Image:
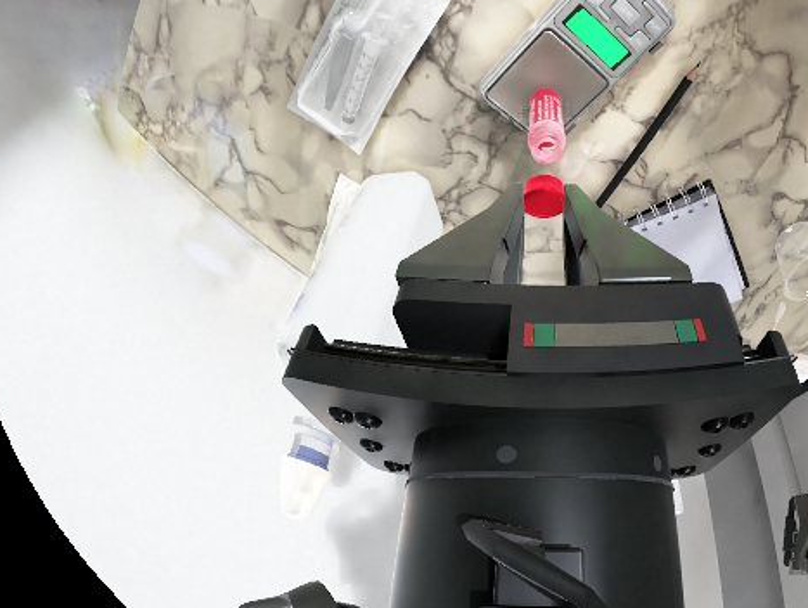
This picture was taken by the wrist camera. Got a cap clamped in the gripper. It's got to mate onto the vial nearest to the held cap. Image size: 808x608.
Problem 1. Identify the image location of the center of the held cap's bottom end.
[544, 187]
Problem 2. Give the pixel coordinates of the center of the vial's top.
[546, 150]
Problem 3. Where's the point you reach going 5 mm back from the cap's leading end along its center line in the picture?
[544, 197]
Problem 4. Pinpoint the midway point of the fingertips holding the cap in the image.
[544, 197]
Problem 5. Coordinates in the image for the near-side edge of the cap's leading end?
[543, 173]
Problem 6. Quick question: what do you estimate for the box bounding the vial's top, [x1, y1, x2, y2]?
[530, 136, 563, 164]
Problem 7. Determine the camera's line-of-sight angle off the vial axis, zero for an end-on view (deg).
30°
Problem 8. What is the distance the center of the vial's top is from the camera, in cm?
19.2 cm
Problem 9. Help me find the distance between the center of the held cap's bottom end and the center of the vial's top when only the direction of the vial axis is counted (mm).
35.3 mm
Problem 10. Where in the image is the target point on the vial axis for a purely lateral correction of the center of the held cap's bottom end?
[547, 194]
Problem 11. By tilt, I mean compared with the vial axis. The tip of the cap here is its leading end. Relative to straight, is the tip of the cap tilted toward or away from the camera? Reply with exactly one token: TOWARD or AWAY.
TOWARD
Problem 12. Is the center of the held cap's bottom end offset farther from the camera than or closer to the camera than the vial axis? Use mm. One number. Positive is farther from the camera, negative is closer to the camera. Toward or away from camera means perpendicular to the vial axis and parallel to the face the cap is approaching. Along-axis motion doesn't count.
-3.4
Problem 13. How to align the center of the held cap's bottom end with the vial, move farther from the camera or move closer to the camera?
Farther
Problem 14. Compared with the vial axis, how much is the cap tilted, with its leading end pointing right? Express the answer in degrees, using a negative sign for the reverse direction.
0
